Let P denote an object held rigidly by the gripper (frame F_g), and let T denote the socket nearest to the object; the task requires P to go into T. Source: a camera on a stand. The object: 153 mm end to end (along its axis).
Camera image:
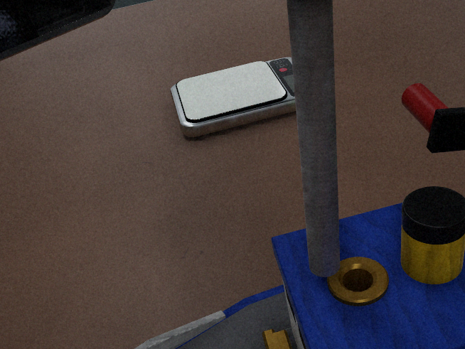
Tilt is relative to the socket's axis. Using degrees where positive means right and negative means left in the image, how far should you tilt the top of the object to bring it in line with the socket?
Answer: -2°

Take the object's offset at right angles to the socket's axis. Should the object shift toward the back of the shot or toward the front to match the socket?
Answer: Toward the back

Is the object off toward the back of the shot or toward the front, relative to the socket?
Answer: Toward the front
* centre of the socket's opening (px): (357, 277)
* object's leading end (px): (324, 270)
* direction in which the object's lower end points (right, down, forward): [0.09, 0.76, 0.65]
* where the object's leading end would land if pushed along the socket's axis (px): (327, 292)
